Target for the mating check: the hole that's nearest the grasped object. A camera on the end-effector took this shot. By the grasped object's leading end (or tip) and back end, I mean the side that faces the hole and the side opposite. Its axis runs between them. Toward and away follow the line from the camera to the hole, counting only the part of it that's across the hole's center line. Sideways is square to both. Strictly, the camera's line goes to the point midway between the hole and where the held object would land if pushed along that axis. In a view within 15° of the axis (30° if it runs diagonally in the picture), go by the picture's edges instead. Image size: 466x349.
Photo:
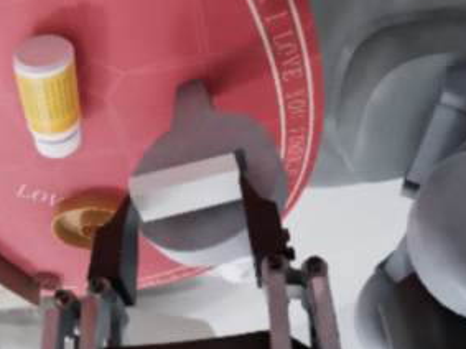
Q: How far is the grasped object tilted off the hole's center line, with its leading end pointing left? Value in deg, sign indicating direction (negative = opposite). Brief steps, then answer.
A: Leading end at (191, 201)
20 mm back along its center line: (183, 177)
If it were straight, that would be at (173, 181)
The difference has a component of 10.4 px right
At about 2.2 px/mm, that's 10.4 / 2.2 = 4.7 mm
Its back end leans asin(4.7 / 20) = 14° that way, so its leading end points left
Answer: 14

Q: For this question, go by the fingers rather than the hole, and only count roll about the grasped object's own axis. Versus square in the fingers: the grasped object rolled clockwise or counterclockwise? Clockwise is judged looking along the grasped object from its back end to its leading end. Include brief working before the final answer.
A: Across its leading end, its midline runs from (142, 213) to (240, 189)
Square in the fingers, that would run from (142, 209) to (241, 193)
So it's rolled about 6° counterclockwise
Answer: Counterclockwise

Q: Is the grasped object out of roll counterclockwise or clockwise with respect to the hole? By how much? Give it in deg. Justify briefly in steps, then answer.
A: Across its leading end, its midline runs from (142, 213) to (240, 189)
Matched to the hole, that would run from (142, 209) to (241, 193)
So it's rolled about 5° counterclockwise
Answer: 5 deg counterclockwise

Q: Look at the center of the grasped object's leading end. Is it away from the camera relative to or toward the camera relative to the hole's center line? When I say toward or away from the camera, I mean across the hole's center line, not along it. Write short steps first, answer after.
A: Leading end at (191, 201), hole at (198, 174)
Gap along the axis ≈ 6.5 mm
Pushed straight in, it lands at (196, 207)
Its miss has a component of 25.1 px toward the camera
Scale that way ≈ 1.5 px/mm
Offset = 25.1 / 1.5 = 16.7 mm
Answer: Toward

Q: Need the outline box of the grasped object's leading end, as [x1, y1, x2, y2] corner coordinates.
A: [141, 181, 243, 222]

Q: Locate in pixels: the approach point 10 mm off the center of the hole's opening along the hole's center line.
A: (190, 164)

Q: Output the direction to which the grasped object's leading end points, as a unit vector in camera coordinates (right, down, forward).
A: [0.12, 0.69, 0.71]
